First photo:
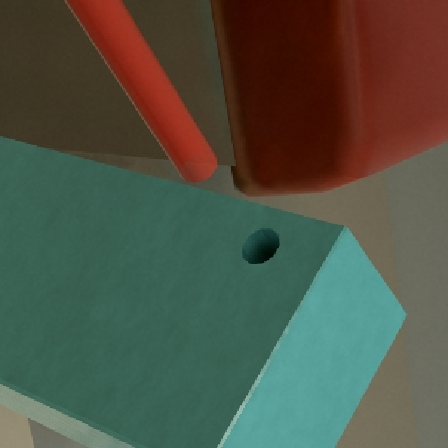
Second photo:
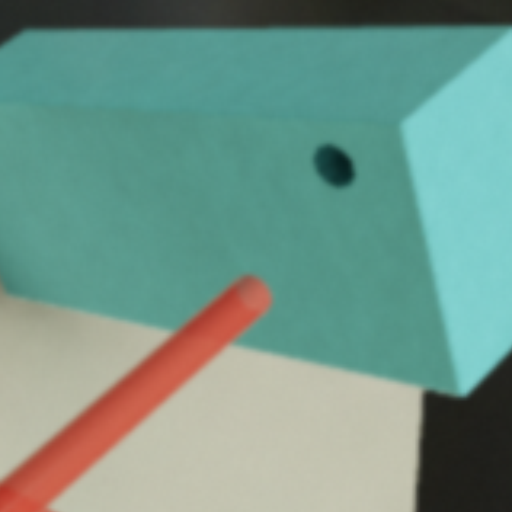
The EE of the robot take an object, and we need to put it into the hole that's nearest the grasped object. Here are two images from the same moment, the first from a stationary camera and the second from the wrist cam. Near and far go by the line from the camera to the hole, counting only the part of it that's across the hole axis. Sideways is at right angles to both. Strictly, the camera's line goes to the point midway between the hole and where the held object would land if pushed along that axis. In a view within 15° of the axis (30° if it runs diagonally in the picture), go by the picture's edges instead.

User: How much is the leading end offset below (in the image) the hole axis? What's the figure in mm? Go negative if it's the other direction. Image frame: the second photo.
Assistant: 5.9
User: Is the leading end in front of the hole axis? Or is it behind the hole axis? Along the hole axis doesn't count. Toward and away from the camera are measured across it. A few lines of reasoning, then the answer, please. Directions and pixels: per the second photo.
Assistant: The second photo: leading end at x=253, y=293, hole at x=333, y=166
The first photo: leading end at x=198, y=167, hole at x=260, y=246
Let g be the gap along the axis, d the offset away from the second photo's camera, and s the offset downward in the second photo
s ≈ 5.9 mm
In the second photo it looks 17.6 mm out along the axis: 0.74 g + 0.67 d - 0.01 s = 17.6
In the first photo it looks 0.3 mm across the axis (right is positive): -0.89 d - 0.46 s = 0.3
Solving: g = 26.9 mm, d = -3.4 mm
So: In front
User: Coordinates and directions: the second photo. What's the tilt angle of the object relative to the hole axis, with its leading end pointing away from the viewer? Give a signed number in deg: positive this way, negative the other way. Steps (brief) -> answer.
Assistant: If it were straight, the object would be seen about 54° from end-on
It's seen about 48° from end-on
Its tail end leans 54 - 48 = 6° toward the viewer, so its leading end points away from the viewer
So: 6
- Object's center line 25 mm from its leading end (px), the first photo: x=116, y=36
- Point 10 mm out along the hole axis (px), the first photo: x=232, y=211
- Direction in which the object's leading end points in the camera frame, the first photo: [0.34, 0.49, 0.80]
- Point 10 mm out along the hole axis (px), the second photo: x=290, y=202
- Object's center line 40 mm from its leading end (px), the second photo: x=50, y=470
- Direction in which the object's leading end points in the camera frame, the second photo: [0.65, -0.54, 0.53]
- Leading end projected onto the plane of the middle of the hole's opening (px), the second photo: x=375, y=187
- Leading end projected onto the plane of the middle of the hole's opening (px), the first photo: x=282, y=269
